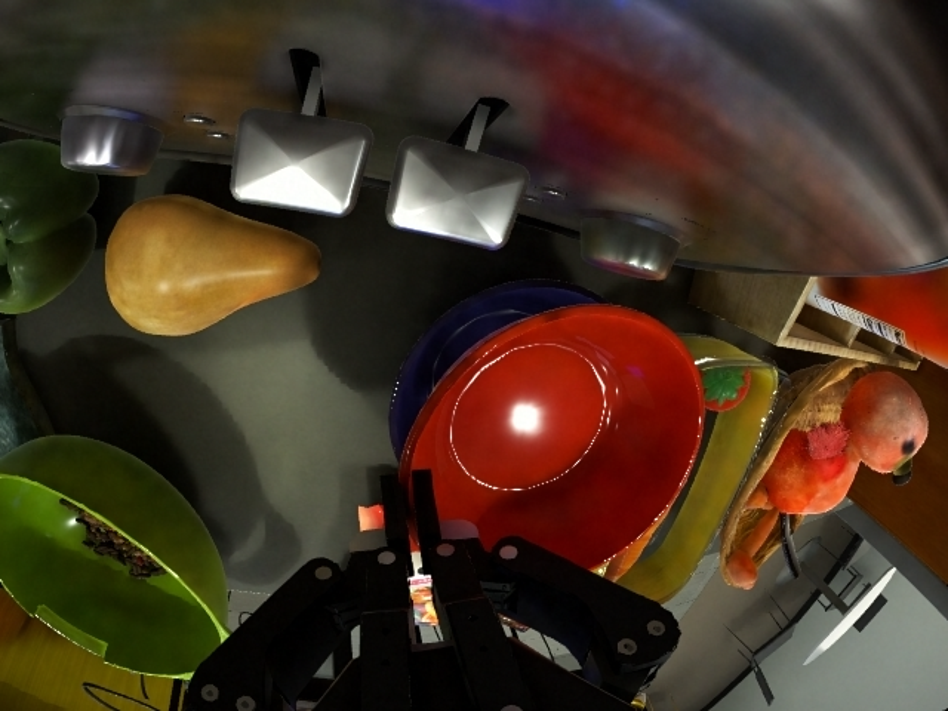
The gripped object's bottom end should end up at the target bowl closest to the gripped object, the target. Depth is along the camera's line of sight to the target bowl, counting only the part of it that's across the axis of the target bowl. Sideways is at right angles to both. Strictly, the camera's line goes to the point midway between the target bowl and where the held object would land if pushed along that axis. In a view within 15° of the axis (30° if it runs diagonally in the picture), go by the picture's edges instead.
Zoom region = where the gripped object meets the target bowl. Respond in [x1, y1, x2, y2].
[310, 170, 800, 660]
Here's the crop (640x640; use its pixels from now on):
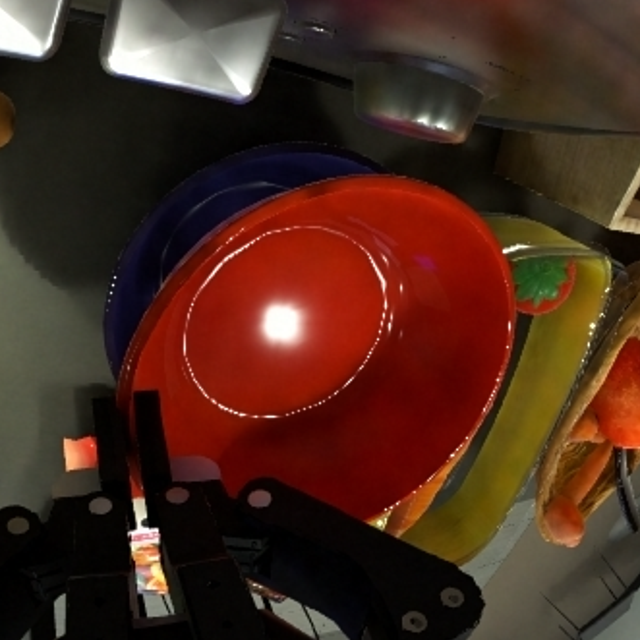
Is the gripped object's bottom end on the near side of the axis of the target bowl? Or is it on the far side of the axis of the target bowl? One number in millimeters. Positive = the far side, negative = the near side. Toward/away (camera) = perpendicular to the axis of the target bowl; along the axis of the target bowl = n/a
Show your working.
Leading end at (290, 328), target bowl at (286, 321)
Gap along the axis ≈ 6.0 mm
Pushed straight in, it lands at (285, 320)
Its miss has a component of 1.1 px to the near side
Scale that way ≈ 2.05 px/mm
Offset = 1.1 / 2.05 = 0.5 mm
Answer: -0.5
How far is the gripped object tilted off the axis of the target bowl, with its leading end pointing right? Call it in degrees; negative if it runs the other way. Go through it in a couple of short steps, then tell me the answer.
Leading end at (290, 328)
30 mm back along its center line: (322, 368)
If it were straight, that would be at (320, 372)
The difference has a component of 3.6 px right
At about 2.96 px/mm, that's 3.6 / 2.96 = 1.2 mm
Its rear end leans asin(1.2 / 30) = 2° that way, so its leading end points left
Answer: -2
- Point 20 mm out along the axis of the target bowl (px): (304, 348)
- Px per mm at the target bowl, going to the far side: 2.0
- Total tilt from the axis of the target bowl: 3 degrees
